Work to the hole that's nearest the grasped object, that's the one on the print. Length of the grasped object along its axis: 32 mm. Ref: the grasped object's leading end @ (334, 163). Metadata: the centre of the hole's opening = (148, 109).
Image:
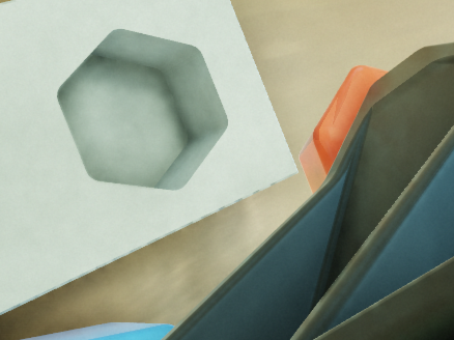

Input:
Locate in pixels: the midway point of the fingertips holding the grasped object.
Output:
(442, 104)
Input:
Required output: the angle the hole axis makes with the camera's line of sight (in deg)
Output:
23°
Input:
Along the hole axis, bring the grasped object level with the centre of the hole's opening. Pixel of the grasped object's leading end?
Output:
(266, 180)
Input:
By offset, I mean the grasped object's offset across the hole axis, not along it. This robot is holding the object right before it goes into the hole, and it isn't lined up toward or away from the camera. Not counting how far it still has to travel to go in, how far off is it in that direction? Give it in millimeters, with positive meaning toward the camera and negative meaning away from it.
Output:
-18 mm
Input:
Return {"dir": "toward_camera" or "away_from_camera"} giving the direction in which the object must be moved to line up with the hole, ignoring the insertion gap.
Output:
{"dir": "toward_camera"}
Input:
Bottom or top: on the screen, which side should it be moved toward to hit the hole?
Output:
top
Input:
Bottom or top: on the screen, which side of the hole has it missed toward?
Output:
bottom
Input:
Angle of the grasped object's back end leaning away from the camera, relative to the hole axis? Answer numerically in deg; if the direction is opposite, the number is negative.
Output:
4
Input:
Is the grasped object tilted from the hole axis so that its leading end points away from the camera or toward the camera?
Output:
toward
